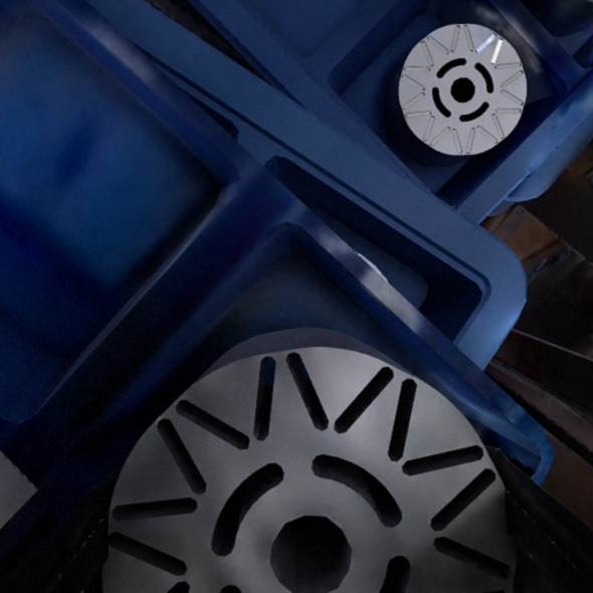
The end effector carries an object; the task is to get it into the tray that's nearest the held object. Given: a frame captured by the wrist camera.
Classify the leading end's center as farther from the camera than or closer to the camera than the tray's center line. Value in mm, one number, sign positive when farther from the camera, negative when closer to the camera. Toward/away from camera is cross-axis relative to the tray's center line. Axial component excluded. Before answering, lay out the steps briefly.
Leading end at x=303, y=464, tray at x=305, y=460
Gap along the axis ≈ 10.2 mm
Pushed straight in, it lands at x=302, y=446
Its miss has a component of 14.1 px closer to the camera
Scale that way ≈ 3.26 px/mm
Offset = 14.1 / 3.26 = 4.3 mm
=> -4.3
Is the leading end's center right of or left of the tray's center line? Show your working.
Leading end at x=303, y=464, tray at x=305, y=460
Gap along the axis ≈ 10.2 mm
Pushed straight in, it lands at x=302, y=446
Its miss has a component of 2.3 px left
Scale that way ≈ 3.36 px/mm
Offset = 2.3 / 3.36 = 0.7 mm
=> Left
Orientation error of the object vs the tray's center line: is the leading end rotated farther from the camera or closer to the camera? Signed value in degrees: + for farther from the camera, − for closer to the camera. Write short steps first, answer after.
If it were straight, the object would be seen about 28° from end-on
It's seen about 22° from end-on
Its rear end leans 28 - 22 = 6° closer to the camera, so its leading end points farther from the camera
=> 6
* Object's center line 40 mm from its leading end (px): x=310, y=553
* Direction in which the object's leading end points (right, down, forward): [-0.02, 0.04, 1.00]
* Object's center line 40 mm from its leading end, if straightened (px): x=311, y=576
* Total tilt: 6°
